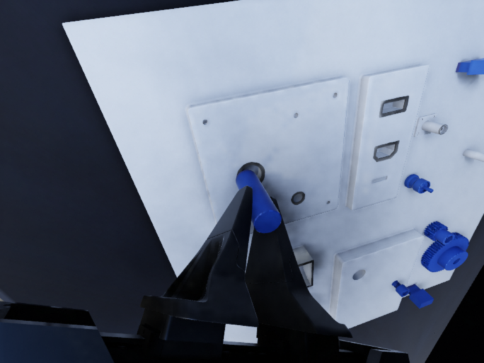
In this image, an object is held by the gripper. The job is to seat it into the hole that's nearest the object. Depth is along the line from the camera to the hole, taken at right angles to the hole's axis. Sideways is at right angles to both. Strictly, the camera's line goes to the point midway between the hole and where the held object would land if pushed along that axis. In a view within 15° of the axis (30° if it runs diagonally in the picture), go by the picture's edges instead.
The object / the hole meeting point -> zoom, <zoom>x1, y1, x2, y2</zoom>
<zoom>180, 150, 280, 250</zoom>
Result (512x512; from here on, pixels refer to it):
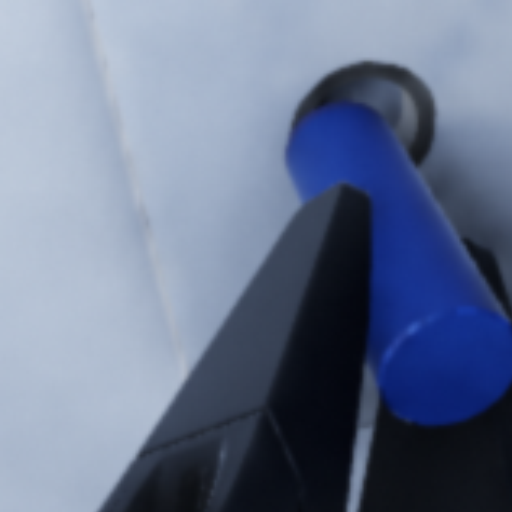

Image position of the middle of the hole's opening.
(363, 132)

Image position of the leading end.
(338, 149)

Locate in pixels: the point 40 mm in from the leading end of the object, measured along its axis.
(423, 317)

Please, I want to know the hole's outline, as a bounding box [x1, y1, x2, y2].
[305, 78, 419, 184]

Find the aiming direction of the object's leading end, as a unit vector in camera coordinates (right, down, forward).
[-0.22, -0.49, 0.85]

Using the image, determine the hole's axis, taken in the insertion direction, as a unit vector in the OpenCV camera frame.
[-0.24, -0.45, 0.86]

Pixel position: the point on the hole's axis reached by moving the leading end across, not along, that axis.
(366, 136)

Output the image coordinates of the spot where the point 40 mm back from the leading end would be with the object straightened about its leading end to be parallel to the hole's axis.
(431, 306)

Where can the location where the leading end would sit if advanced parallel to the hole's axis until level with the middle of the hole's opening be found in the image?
(336, 145)

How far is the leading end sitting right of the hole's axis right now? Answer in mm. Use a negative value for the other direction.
-4.3

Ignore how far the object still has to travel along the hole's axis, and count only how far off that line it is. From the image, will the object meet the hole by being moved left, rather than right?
No

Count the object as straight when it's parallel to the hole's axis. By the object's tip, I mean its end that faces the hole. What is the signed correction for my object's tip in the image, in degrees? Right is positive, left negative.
-2°

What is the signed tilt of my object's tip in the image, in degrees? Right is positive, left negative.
2°

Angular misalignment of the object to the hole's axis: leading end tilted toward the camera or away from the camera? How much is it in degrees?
Toward, 1°

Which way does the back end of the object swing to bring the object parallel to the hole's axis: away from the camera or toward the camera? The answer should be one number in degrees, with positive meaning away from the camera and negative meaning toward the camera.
-1
